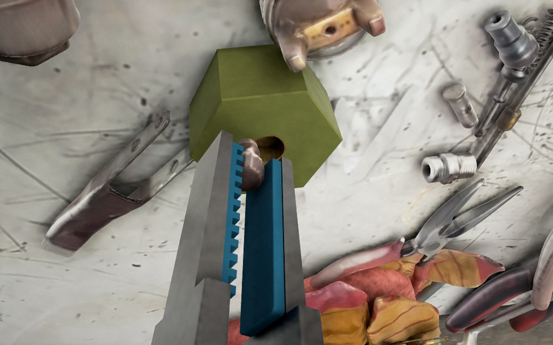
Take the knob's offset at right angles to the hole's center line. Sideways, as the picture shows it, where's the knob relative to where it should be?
Too far left
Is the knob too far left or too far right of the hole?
left
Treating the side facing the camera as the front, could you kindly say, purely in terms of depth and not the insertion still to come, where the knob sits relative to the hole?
In front of it
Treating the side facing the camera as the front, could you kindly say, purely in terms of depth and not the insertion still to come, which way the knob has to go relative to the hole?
Toward the back
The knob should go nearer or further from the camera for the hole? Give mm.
Further, 17.2 mm.
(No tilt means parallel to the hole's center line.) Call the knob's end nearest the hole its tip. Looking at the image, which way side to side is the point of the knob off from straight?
Right
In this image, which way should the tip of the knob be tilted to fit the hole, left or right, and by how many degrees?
Left, 7 degrees
